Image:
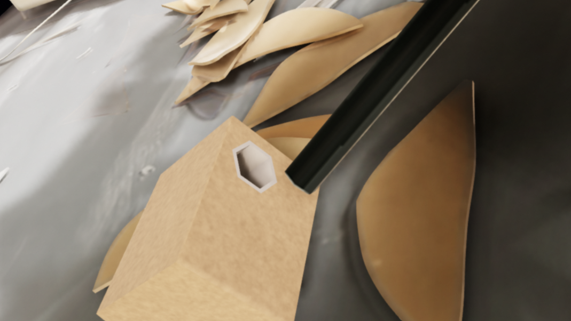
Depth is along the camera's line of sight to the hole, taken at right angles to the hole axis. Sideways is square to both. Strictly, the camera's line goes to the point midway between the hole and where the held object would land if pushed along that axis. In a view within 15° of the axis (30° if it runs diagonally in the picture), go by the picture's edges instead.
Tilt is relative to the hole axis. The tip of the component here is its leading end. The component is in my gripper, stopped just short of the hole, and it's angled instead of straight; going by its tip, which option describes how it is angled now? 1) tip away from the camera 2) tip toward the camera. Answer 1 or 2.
2
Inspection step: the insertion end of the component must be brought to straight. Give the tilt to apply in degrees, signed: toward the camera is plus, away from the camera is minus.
-20°
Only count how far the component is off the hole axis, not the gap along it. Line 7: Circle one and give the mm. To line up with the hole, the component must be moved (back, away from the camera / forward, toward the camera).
Back, away from the camera, 4.7 mm
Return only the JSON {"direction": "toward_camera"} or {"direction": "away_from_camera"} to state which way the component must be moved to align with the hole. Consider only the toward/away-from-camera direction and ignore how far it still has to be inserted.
{"direction": "away_from_camera"}
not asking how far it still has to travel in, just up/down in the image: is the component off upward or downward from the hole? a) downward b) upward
a
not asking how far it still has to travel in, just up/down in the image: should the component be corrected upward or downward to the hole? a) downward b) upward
b
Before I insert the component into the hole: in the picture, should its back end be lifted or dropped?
Dropped
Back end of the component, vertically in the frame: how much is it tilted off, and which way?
15°, up
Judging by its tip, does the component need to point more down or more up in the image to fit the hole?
up
